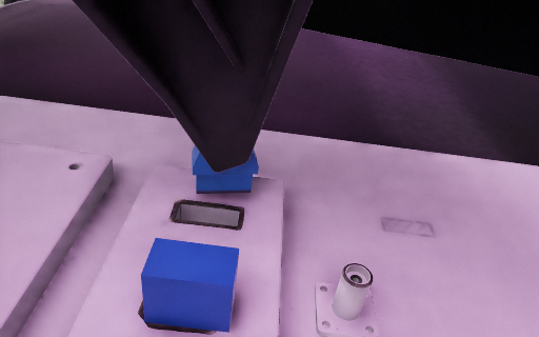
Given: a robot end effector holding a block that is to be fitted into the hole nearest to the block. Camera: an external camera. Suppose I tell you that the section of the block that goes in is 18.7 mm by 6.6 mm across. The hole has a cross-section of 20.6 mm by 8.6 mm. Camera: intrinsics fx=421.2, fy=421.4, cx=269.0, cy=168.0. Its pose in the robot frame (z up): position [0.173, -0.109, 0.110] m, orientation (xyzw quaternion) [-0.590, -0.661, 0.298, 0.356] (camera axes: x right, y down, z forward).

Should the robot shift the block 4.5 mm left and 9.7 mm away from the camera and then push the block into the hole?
No. That move goes the wrong way. Twist the block 14° clockwise, as seen from its rear end. Shift the block 4.5 mm left and 9.7 mm towards the camera. Then push it straight in.
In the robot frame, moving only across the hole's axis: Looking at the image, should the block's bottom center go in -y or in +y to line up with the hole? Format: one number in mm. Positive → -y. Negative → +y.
3.4
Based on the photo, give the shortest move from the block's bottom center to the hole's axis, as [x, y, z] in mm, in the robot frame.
[10.2, -3.4, 0.0]
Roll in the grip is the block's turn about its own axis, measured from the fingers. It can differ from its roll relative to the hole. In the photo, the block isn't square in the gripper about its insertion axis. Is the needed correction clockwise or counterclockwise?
Clockwise
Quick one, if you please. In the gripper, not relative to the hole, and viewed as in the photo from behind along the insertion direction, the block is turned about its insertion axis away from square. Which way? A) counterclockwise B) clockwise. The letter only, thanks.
A
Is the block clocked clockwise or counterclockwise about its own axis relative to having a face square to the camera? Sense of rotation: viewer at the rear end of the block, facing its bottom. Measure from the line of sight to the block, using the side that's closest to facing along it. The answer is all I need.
counterclockwise
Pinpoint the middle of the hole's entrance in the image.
(208, 214)
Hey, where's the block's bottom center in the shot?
(223, 187)
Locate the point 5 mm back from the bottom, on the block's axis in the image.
(223, 175)
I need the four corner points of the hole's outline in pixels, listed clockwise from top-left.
(179, 201), (240, 209), (237, 226), (173, 218)
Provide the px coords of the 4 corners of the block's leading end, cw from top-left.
(195, 182), (248, 181), (251, 192), (196, 194)
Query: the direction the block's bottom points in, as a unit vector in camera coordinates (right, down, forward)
[-0.11, 0.83, 0.55]
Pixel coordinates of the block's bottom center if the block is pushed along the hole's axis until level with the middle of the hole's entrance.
(222, 196)
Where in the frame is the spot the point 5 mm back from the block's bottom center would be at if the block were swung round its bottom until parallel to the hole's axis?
(224, 176)
